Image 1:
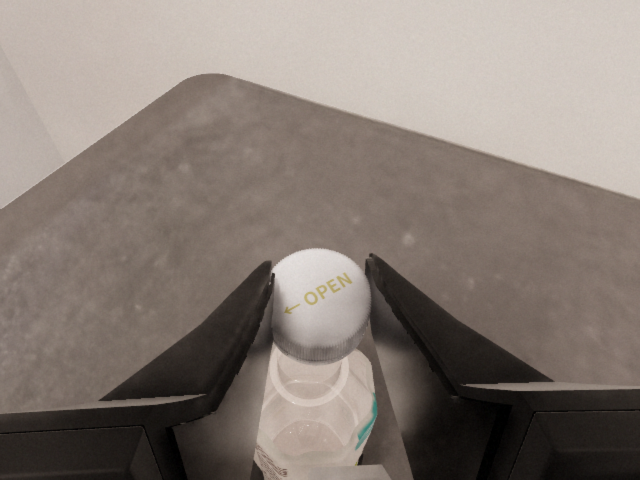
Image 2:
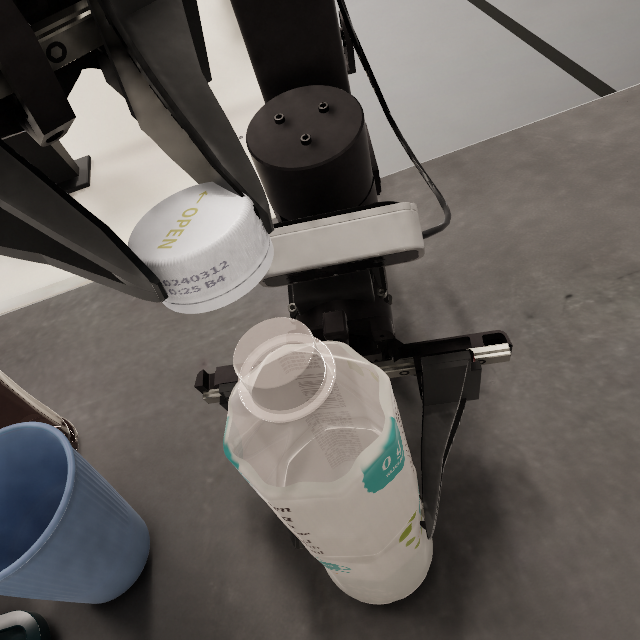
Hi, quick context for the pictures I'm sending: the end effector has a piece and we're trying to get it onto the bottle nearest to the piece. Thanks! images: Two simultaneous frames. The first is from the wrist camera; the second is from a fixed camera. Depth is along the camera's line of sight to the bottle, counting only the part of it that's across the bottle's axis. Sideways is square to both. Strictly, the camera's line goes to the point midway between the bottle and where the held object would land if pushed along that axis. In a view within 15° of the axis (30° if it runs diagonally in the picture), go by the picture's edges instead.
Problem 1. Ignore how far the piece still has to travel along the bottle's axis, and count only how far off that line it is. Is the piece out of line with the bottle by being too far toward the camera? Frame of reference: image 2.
No
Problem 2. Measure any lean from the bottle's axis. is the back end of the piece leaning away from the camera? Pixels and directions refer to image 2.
yes
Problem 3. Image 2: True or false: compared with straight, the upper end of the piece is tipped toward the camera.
False
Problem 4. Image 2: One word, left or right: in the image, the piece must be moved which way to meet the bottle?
right
